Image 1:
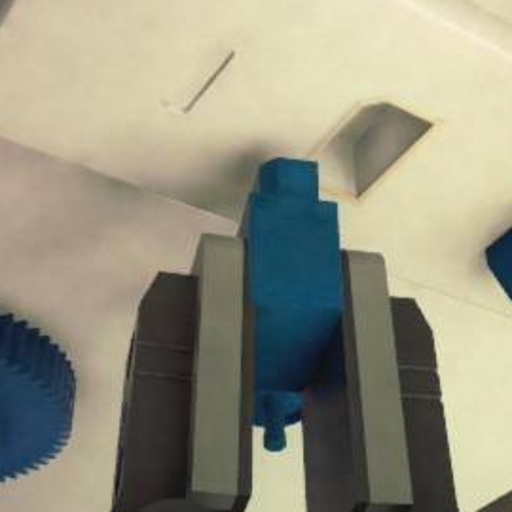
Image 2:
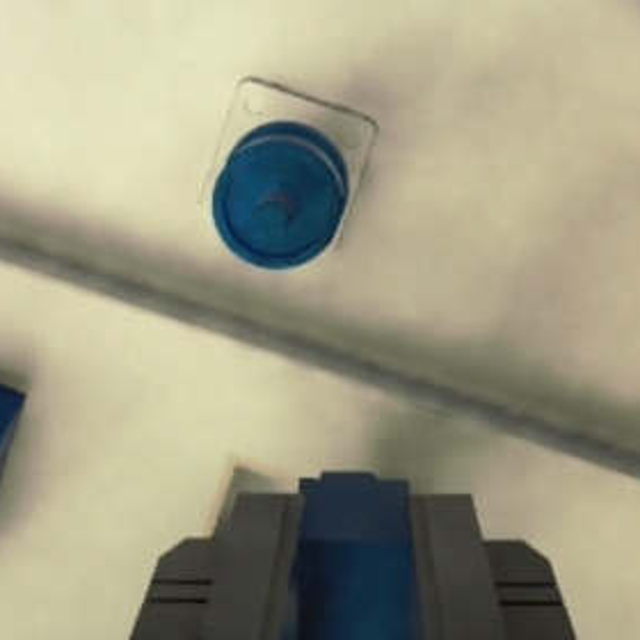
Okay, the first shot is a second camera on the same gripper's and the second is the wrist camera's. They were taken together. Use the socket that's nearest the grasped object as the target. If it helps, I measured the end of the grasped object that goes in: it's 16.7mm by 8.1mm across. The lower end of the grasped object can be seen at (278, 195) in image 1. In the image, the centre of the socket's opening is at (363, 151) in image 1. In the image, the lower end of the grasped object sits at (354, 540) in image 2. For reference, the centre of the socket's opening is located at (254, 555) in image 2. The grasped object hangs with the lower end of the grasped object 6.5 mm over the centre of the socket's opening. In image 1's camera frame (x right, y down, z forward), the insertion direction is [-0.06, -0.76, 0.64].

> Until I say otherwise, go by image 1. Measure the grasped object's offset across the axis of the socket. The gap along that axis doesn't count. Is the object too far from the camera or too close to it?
Too far from the camera, by 1.1 mm.
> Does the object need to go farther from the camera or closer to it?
Closer to the camera, by 1.1 mm.
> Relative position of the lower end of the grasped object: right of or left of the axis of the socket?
left
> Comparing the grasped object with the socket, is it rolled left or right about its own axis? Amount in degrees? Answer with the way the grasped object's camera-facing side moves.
left, 19.1°
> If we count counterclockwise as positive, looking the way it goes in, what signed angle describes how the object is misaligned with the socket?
19.1°
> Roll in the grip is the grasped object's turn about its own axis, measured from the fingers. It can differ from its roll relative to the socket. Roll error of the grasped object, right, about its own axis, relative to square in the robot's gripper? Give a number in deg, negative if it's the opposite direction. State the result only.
-0.4
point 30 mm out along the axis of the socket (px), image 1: (379, 322)
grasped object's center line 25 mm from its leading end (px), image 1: (280, 343)
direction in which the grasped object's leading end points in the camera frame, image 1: [-0.05, -0.76, 0.65]
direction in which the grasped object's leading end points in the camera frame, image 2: [0.01, -0.19, 0.98]
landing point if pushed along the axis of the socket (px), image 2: (355, 518)
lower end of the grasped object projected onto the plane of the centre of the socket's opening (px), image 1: (277, 161)
